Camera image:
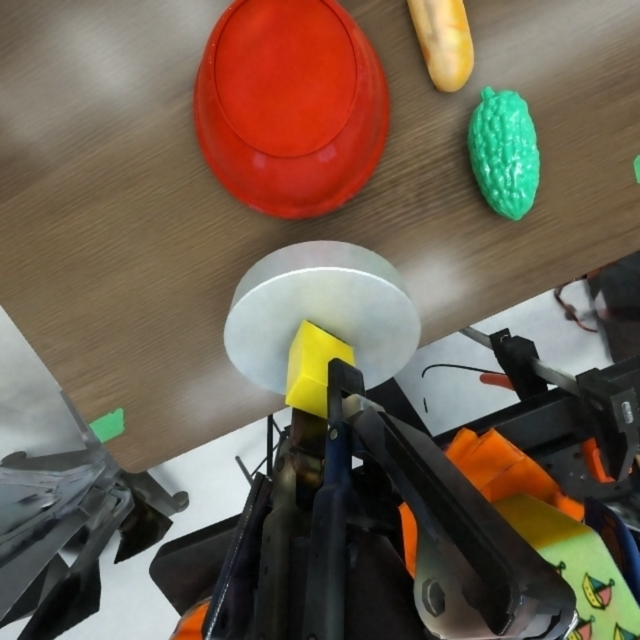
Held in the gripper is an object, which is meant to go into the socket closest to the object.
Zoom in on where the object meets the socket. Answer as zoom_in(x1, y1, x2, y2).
zoom_in(240, 240, 420, 420)
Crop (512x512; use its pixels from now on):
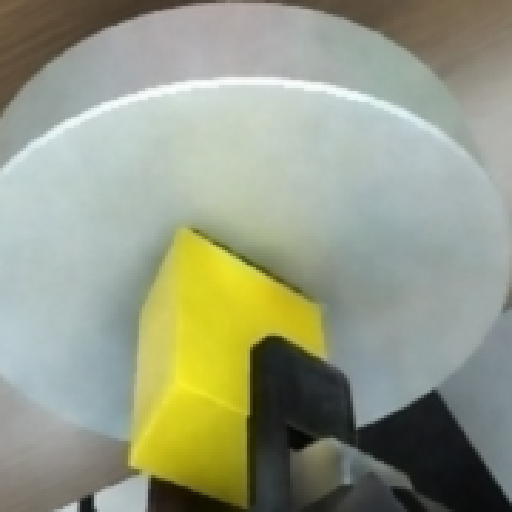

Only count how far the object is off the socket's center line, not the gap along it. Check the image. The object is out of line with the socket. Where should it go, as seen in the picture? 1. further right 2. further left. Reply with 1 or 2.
1

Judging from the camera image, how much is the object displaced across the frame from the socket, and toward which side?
1.5 mm toward the left

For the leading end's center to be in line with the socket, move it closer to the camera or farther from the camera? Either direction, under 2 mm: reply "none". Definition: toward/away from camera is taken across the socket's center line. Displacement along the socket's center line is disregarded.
Farther

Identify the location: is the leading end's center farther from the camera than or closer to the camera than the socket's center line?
Closer
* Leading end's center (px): [229, 309]
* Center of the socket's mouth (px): [236, 312]
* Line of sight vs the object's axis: 48.8°
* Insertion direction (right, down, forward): [-0.04, -0.69, 0.72]
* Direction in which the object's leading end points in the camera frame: [-0.02, -0.68, 0.73]
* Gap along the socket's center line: 2.2 mm
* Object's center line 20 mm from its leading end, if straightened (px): [234, 384]
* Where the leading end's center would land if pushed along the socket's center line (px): [229, 301]
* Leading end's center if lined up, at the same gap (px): [237, 319]
